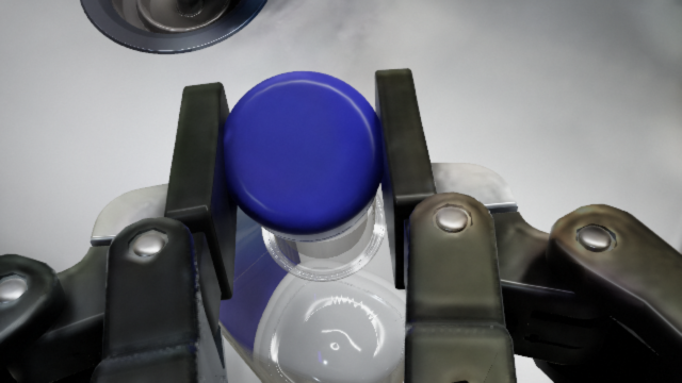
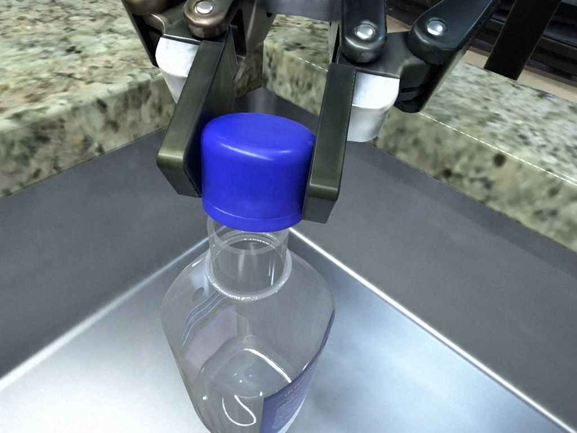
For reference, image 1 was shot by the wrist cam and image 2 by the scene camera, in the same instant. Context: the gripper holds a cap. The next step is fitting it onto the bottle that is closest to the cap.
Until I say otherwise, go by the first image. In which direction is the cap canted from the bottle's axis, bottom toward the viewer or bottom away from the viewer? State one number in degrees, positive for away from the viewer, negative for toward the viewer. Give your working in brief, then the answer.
Bottom at (307, 170)
20 mm back along its center line: (302, 150)
If it were straight, that would be at (299, 124)
The difference has a component of 24.6 px toward the viewer
At about 4.93 px/mm, that's 24.6 / 4.93 = 5.0 mm
Its top leans asin(5.0 / 20) = 14° that way, so its bottom points away from the viewer
Answer: +14
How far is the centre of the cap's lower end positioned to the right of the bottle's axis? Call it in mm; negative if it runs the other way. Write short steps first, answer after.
Bottom at (307, 170), bottle at (318, 187)
Gap along the axis ≈ 8.9 mm
Pushed straight on, it lands at (310, 187)
Its miss has a component of 8.0 px to the left
Scale that way ≈ 4.58 px/mm
Offset = 8.0 / 4.58 = 1.7 mm
Answer: -1.7
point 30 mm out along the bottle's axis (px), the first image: (308, 121)
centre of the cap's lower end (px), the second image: (255, 202)
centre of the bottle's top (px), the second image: (249, 221)
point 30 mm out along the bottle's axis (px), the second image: (250, 139)
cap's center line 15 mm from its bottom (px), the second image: (259, 154)
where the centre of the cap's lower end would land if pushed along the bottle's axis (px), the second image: (254, 223)
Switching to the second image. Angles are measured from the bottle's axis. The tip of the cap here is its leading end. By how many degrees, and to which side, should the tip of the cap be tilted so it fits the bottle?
3° to the right
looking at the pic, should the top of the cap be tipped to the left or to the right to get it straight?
left
